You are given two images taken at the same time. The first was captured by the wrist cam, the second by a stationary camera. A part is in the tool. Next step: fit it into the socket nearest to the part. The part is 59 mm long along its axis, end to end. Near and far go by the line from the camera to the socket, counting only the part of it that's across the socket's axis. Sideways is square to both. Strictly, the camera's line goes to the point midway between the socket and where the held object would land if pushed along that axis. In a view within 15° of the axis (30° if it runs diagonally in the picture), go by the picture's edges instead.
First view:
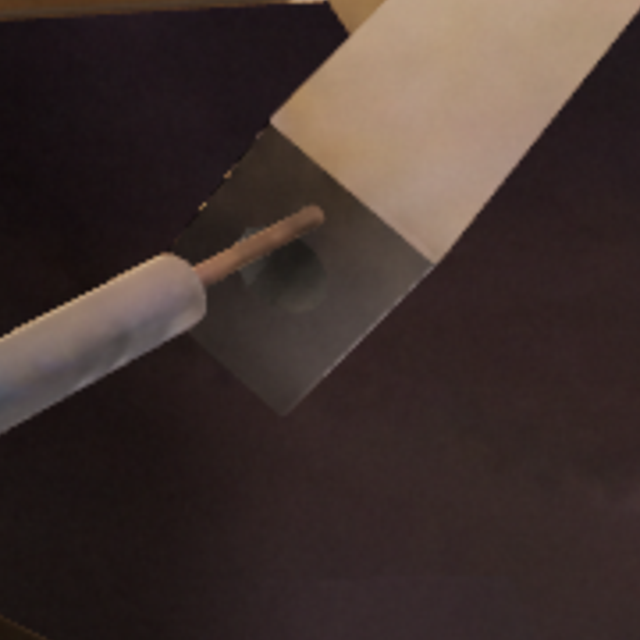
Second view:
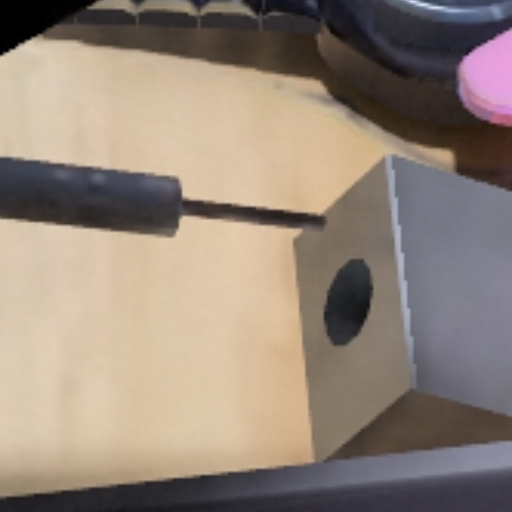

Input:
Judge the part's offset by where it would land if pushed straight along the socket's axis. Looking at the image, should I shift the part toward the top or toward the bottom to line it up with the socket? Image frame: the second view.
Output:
Shift it toward the bottom of the image.
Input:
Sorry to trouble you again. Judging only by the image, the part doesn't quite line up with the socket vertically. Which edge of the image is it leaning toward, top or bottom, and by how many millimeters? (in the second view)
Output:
Top, 6.3 mm
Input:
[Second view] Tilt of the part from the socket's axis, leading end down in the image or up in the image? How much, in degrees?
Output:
up, 9 degrees
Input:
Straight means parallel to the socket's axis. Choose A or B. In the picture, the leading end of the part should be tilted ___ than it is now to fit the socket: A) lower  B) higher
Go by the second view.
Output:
A
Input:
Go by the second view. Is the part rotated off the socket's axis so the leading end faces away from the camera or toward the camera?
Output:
toward
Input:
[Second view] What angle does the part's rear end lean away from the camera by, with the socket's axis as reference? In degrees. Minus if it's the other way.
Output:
11
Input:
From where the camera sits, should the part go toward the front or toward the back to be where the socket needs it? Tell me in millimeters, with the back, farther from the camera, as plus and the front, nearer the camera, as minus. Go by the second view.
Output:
-6.0 mm
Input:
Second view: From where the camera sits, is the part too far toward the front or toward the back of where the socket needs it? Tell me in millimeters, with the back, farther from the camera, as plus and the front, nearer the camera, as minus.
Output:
+6.0 mm
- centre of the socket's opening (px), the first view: [280, 269]
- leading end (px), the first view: [315, 215]
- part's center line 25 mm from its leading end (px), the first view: [65, 349]
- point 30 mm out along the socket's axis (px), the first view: [60, 517]
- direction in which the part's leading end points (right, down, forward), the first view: [0.75, -0.32, 0.58]
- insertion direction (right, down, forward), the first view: [0.58, -0.50, 0.64]
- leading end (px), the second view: [323, 223]
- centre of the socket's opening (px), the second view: [348, 302]
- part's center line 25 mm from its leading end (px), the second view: [61, 193]
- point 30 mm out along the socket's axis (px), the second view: [62, 221]
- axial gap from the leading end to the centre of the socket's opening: 1.4 mm
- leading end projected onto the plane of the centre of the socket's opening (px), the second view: [335, 227]
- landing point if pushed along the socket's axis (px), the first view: [325, 204]
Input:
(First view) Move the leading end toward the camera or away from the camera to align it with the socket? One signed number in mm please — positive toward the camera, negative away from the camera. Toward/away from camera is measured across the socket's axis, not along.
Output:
-8.7
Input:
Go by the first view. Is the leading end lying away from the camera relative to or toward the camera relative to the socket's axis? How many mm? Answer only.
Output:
toward, 8.7 mm
